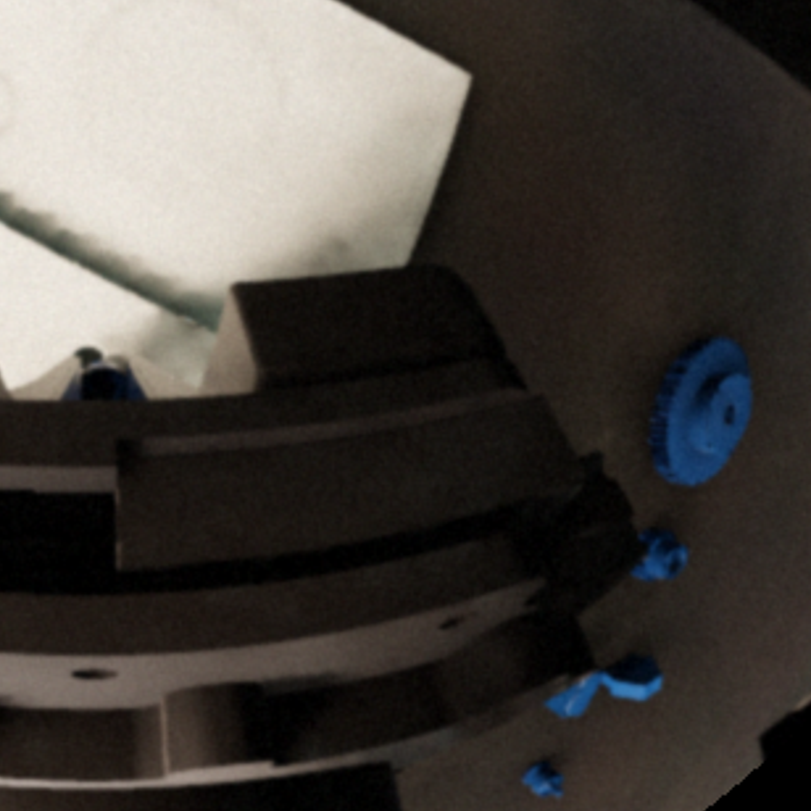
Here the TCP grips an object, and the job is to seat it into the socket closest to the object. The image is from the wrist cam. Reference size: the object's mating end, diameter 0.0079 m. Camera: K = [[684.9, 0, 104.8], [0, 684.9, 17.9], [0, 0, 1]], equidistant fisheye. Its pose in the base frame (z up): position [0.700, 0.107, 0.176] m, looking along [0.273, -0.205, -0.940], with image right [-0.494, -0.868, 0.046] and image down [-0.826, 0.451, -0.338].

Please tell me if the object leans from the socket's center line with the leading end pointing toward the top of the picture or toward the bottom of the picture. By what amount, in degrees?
Down, 1°

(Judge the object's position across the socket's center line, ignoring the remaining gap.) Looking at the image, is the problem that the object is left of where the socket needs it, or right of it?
It's right of it.

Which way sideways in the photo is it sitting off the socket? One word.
right

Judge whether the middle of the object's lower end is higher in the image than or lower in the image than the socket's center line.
Lower

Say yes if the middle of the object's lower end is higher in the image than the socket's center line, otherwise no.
No

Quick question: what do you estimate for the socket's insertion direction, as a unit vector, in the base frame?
[0.00, 0.00, -1.00]

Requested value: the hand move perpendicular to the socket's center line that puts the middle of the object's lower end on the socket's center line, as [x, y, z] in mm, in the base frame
[4.3, 1.2, 0.0]

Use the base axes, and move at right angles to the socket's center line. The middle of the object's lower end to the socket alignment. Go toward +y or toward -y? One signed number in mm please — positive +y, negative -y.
1.2
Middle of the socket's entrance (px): (88, 362)
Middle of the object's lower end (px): (100, 373)
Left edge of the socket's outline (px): (71, 362)
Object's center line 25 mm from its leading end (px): (104, 390)
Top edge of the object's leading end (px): (100, 359)
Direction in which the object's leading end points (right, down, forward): [-0.04, 0.35, 0.94]
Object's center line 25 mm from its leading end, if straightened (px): (104, 391)
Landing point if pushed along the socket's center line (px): (100, 373)
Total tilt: 1°
